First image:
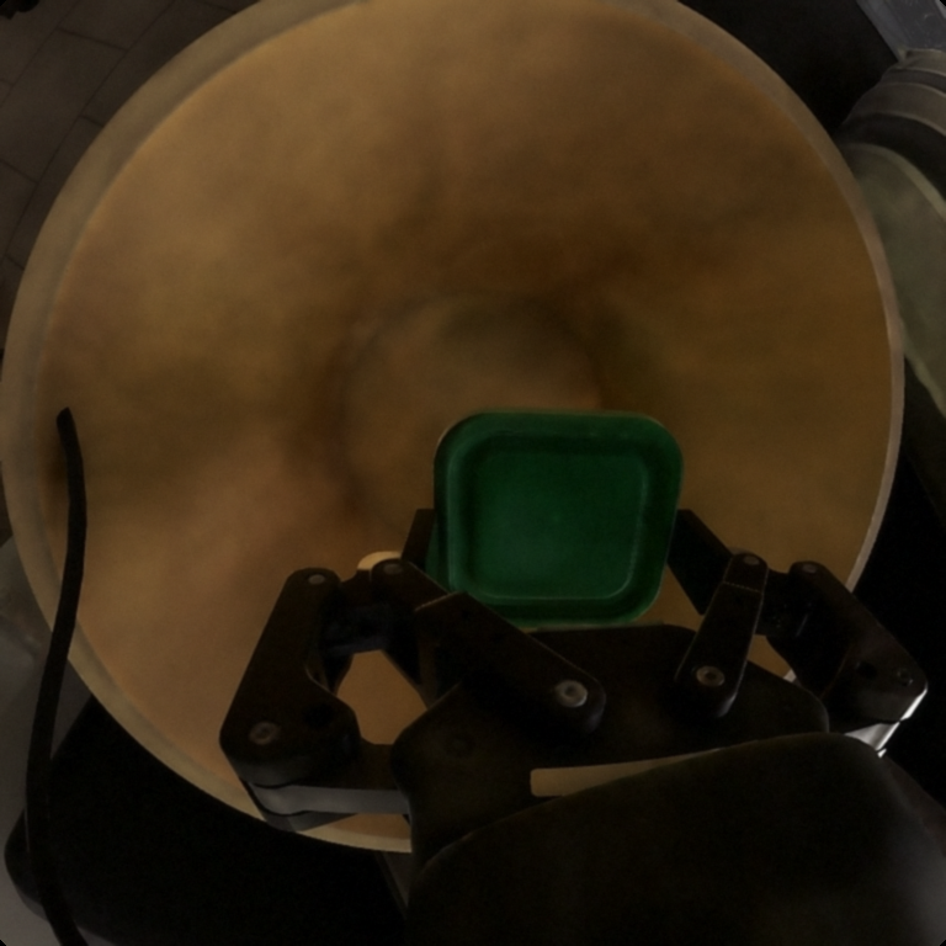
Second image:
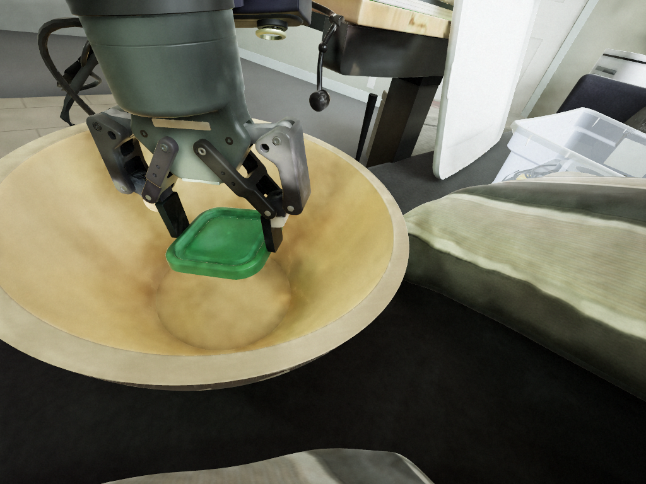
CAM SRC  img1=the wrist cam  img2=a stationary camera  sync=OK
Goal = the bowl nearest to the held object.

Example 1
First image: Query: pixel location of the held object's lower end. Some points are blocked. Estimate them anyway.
(555, 522)

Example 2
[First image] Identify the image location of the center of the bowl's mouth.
(532, 480)

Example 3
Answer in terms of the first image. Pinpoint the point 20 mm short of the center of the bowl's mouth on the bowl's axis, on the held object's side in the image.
(550, 498)

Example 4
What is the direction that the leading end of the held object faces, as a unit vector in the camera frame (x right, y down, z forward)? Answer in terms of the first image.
[0.06, -0.33, 0.94]

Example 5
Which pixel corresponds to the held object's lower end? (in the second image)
(228, 242)

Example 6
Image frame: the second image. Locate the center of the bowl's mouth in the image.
(229, 241)

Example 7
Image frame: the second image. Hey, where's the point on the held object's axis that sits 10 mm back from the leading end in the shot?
(226, 233)

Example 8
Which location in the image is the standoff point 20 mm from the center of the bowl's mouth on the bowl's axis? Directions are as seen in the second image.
(229, 225)

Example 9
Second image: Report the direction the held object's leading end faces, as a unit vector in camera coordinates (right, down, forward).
[0.05, 0.76, 0.64]

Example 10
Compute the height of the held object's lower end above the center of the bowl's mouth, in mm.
11.1

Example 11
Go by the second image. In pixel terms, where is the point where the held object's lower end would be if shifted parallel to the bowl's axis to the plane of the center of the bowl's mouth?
(229, 251)

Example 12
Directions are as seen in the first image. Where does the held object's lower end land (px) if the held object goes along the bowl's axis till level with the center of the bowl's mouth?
(545, 511)

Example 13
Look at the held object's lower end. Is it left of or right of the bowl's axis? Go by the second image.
left

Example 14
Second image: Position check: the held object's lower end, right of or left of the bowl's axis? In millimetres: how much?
0.7 mm left

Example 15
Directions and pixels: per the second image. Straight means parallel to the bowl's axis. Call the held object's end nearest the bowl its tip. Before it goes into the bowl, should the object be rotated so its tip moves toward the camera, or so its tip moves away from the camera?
It should be rotated so its tip moves away from the camera.

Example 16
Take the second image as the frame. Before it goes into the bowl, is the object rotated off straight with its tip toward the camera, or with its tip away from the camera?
It's rotated with its tip toward the camera.

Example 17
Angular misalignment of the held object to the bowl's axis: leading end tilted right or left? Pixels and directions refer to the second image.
right

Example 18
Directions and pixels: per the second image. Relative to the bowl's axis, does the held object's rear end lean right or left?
left

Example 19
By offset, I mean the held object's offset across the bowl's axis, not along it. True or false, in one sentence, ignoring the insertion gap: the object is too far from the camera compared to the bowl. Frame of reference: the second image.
False, it is not too far from the camera.

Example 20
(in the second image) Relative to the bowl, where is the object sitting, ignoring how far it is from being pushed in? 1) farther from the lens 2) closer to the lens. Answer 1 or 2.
2

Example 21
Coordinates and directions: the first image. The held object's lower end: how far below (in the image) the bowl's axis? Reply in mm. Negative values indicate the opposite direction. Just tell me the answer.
12.7

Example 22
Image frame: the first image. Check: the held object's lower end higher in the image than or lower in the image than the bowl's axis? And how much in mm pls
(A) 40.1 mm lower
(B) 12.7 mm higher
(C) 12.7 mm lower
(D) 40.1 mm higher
C

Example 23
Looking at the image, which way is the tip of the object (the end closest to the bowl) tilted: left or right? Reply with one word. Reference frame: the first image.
right

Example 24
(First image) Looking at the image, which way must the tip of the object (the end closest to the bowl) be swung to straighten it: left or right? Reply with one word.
left
